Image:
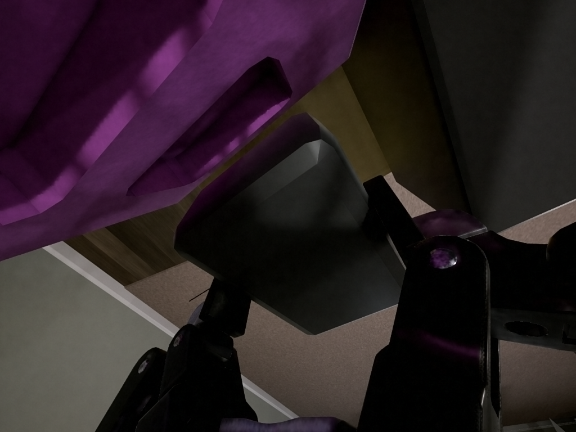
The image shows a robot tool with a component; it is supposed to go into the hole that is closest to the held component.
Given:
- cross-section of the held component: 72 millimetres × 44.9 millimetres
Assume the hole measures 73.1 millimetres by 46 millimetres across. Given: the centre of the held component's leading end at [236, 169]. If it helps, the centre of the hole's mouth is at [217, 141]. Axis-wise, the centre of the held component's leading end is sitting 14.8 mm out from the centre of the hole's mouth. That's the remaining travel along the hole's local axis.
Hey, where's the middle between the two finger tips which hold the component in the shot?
[301, 226]
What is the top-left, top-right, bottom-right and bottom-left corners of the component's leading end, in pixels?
[198, 191], [298, 108], [310, 125], [167, 237]
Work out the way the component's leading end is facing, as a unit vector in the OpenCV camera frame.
[-0.59, -0.64, -0.49]
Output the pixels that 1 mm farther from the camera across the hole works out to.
0.9
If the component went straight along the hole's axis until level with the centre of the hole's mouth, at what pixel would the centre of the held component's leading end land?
[213, 136]
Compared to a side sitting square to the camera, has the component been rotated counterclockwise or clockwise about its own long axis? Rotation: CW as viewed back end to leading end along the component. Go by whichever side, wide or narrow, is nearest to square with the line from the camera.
Counterclockwise
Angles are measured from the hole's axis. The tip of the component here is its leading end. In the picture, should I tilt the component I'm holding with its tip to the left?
No
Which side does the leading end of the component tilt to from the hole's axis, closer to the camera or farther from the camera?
Closer
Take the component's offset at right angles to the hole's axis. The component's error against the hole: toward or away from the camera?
Toward
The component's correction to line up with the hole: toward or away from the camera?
Away
